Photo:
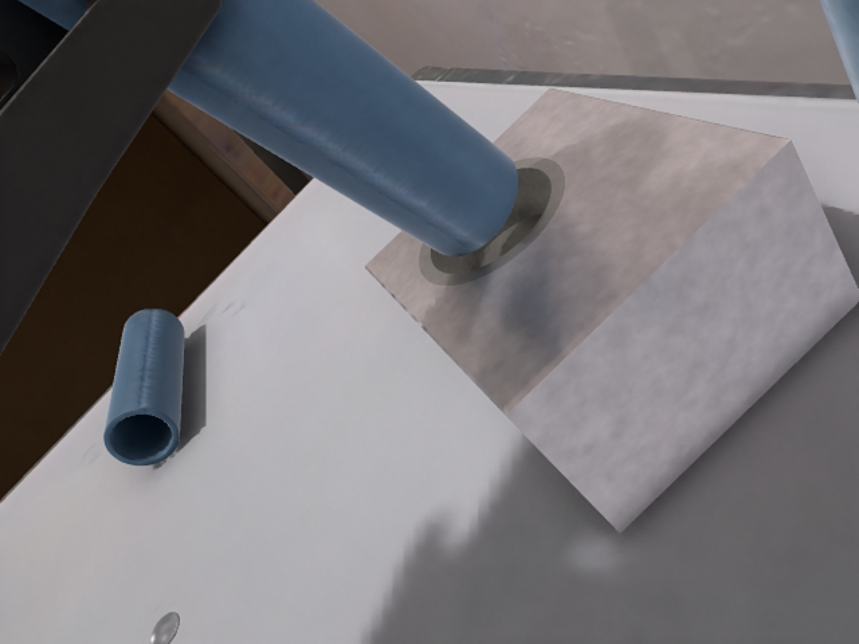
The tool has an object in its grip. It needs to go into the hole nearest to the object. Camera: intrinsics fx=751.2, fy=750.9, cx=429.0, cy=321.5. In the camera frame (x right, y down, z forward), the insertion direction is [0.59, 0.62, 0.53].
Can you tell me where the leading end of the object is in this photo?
(471, 203)

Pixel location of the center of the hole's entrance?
(488, 219)

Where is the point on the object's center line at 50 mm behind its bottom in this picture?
(251, 50)

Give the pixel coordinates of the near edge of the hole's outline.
(511, 248)

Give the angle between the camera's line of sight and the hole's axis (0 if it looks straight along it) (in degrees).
61 deg

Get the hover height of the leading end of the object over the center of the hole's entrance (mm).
5.4 mm

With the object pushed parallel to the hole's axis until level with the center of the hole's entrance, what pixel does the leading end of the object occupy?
(487, 223)

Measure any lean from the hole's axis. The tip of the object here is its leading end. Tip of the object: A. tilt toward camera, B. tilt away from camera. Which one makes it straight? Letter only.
A

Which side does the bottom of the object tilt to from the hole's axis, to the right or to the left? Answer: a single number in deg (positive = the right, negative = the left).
12

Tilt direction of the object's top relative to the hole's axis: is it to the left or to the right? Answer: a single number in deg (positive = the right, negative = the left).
-12

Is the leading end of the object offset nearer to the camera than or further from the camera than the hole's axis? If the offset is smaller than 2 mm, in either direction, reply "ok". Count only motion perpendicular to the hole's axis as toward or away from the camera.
ok

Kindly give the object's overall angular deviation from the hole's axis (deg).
19 deg
